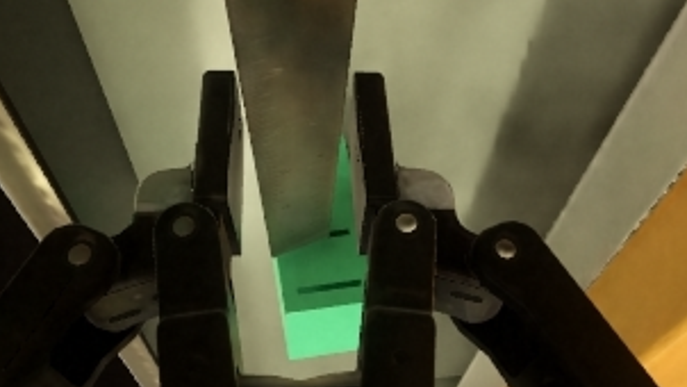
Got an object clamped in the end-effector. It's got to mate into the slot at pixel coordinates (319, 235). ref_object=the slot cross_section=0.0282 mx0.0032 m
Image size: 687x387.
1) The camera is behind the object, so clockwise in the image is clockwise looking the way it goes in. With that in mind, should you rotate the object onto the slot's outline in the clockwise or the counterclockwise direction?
Rotate it in the clockwise direction.
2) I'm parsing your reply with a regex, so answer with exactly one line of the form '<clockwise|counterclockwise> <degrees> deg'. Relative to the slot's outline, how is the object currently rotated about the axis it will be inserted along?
counterclockwise 13 deg
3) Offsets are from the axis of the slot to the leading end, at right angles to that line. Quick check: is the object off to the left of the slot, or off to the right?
It's off to the left.
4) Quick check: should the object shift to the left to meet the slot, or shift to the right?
It should shift to the right.
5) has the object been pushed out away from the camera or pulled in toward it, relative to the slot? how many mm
pulled in toward the camera, 13 mm
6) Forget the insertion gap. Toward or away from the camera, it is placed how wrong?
Too much toward the camera
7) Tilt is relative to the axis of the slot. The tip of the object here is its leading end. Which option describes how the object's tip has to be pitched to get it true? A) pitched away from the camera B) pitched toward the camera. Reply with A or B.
B
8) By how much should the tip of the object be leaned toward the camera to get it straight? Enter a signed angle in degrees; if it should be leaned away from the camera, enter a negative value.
16°
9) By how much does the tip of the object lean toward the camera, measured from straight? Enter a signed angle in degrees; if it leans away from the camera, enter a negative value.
-16°
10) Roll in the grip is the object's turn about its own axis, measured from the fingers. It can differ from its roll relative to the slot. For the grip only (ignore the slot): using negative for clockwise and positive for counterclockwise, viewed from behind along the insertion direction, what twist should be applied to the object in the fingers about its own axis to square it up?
-21°
